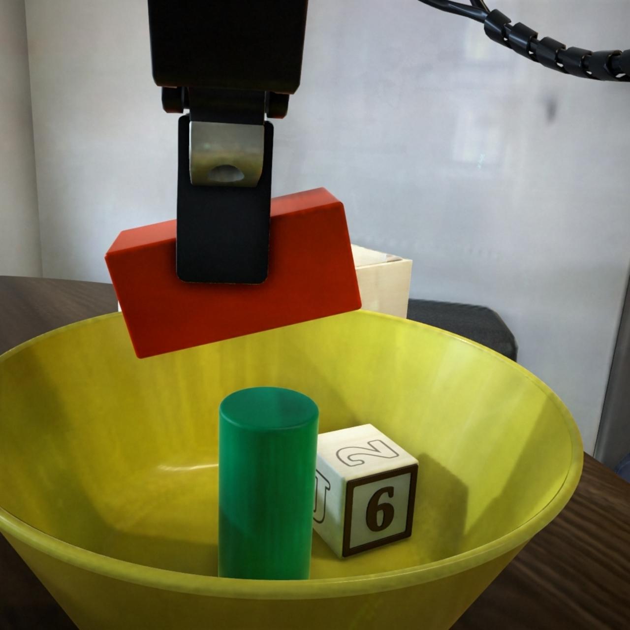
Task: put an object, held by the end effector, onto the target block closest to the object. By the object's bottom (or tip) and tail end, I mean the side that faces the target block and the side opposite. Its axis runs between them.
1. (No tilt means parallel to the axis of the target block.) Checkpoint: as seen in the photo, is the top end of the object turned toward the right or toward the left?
left

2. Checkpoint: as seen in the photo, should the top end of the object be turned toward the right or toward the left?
right

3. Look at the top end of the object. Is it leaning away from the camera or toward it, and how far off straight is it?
Toward the camera, 1.9 degrees

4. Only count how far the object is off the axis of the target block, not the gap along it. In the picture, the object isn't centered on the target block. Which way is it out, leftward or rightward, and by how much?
Leftward, 6.7 mm

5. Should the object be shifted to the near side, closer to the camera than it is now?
Yes
